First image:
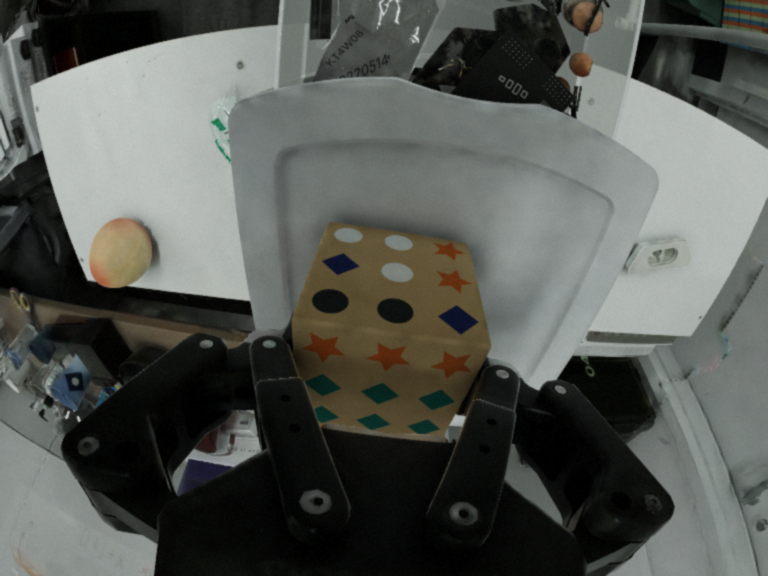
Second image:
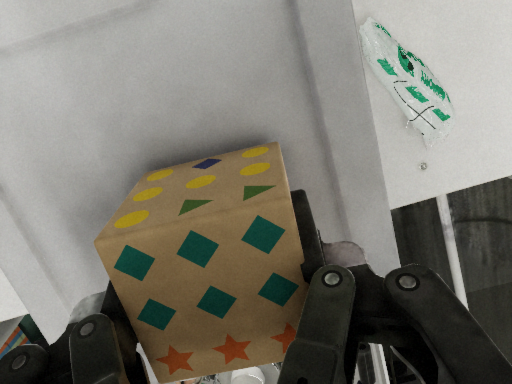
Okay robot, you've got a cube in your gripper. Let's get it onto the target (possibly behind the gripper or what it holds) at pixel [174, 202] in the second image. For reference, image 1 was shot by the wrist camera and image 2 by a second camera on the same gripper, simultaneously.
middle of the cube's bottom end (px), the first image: (388, 286)
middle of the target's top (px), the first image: (430, 307)
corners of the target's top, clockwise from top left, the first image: (277, 128), (621, 184), (510, 406), (296, 386)
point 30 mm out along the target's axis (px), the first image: (432, 354)
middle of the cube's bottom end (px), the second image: (228, 217)
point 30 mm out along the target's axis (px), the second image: (159, 236)
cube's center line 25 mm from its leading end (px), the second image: (224, 246)
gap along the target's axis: 2.8 mm
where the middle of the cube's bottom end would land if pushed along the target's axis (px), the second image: (228, 214)
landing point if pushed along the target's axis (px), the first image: (389, 282)
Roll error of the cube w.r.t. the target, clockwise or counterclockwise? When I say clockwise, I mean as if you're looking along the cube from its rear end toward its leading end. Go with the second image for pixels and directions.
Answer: clockwise
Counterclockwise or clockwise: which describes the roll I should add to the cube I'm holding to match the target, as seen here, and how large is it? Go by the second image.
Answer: Counterclockwise, 2°.
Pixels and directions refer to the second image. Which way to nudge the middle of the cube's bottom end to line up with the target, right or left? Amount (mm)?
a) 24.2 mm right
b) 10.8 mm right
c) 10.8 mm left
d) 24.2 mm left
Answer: d
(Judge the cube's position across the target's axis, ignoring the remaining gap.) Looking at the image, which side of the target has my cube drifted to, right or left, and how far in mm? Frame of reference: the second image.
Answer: Right, 24.2 mm
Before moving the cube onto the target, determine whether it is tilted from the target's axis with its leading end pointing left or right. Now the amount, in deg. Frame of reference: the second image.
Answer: 0°
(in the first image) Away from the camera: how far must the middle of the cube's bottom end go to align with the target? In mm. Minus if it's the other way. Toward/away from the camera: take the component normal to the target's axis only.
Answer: +14.9
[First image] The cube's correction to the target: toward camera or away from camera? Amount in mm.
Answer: Away from camera, 14.9 mm.
